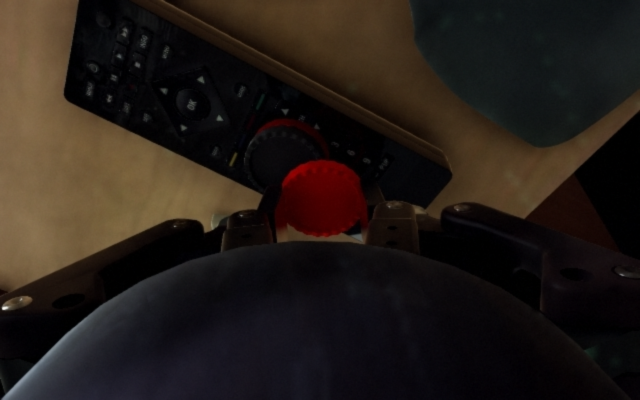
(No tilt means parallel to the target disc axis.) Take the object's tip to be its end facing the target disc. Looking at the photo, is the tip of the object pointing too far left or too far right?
It's pointing too far left.
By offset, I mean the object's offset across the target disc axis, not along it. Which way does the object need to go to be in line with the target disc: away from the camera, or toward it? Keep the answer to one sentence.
It needs to go toward the camera.
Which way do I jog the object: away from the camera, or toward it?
toward
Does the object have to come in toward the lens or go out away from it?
in
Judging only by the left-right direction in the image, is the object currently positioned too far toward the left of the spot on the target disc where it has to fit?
No
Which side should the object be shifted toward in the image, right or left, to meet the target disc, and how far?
Left, 17.4 mm
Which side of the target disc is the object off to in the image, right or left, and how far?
Right, 17.4 mm
